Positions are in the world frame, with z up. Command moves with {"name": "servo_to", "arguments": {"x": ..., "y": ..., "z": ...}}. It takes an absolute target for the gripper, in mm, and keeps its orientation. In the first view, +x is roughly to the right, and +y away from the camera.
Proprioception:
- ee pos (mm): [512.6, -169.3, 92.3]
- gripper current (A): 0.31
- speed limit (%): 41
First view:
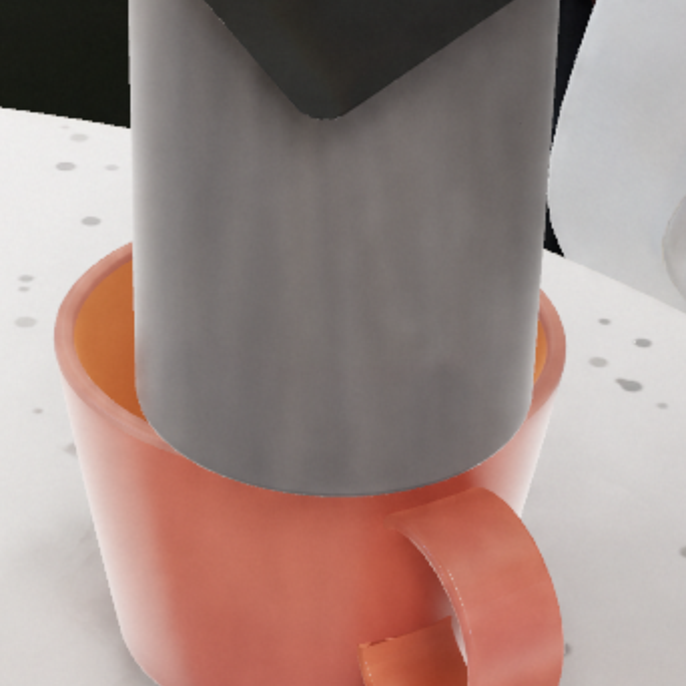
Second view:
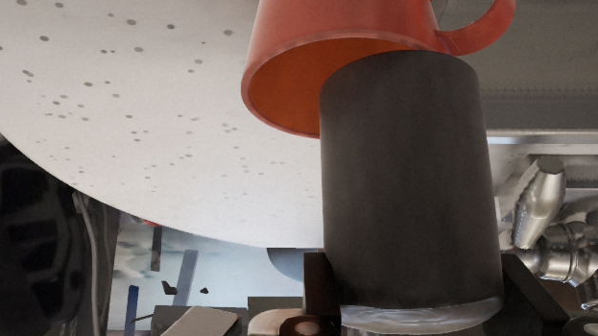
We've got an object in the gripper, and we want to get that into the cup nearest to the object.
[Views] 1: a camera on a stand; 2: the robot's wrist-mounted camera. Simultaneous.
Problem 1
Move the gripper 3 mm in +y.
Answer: {"name": "servo_to", "arguments": {"x": 512.6, "y": -166.3, "z": 92.3}}

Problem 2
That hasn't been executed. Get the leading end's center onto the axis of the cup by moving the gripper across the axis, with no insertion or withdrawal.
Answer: {"name": "servo_to", "arguments": {"x": 507.9, "y": -156.0, "z": 92.3}}
